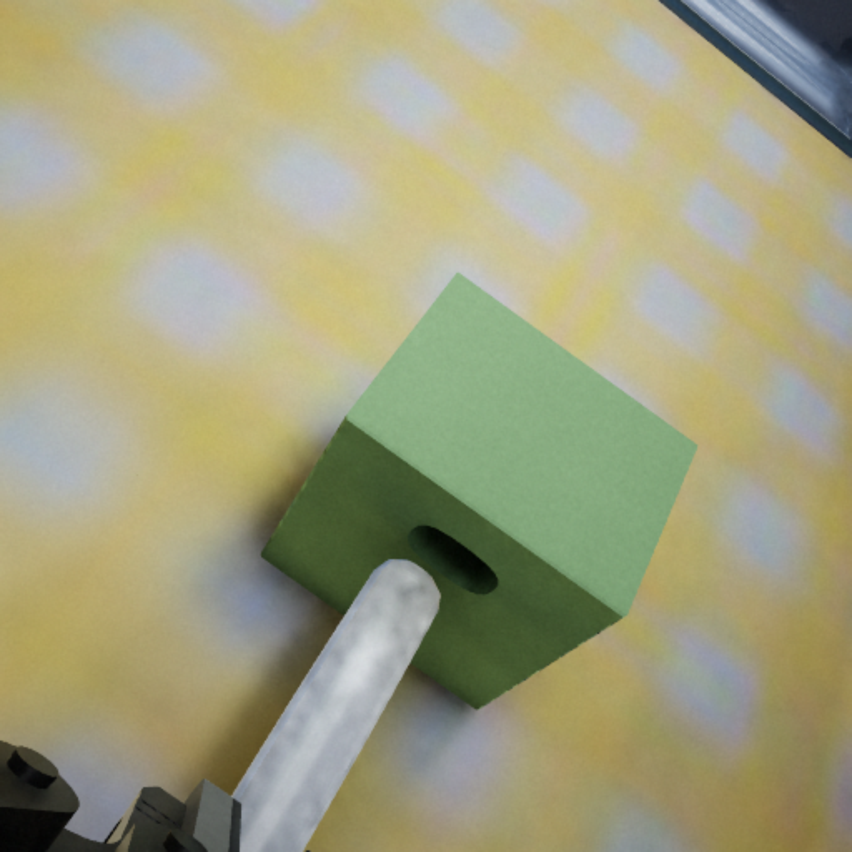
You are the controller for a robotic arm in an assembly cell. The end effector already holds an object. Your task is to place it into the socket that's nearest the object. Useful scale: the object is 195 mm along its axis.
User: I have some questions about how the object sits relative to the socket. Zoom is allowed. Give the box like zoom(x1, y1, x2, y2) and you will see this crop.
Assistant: zoom(150, 360, 560, 770)
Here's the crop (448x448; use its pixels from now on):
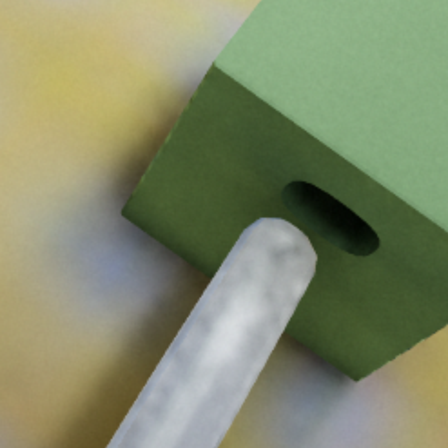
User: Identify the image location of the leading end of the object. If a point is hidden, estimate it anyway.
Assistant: x=294, y=228
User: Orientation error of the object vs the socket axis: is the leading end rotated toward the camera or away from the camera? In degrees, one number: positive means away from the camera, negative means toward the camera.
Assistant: -1
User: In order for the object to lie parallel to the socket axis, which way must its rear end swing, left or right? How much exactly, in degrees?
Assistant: 1° right
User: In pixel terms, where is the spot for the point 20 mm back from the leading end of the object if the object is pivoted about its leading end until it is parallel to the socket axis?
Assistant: x=238, y=319
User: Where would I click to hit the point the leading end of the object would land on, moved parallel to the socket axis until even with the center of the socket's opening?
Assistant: x=302, y=214
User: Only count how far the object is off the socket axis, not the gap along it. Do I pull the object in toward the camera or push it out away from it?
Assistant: Pull it in toward the camera, 3.4 mm.
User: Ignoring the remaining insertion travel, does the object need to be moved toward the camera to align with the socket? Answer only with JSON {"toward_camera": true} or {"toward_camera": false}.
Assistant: {"toward_camera": true}
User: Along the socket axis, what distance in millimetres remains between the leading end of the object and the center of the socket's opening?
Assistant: 3.3 mm
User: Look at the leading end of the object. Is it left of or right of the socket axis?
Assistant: Left
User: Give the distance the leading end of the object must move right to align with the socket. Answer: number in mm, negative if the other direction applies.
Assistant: 4.4
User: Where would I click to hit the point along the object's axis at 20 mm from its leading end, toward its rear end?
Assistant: x=236, y=319
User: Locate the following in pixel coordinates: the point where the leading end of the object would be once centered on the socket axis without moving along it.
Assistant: x=321, y=233
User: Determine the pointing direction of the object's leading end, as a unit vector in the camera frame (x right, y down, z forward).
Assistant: [0.47, -0.65, 0.61]
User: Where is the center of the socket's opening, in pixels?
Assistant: x=329, y=219
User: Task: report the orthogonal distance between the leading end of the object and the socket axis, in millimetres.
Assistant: 5.5
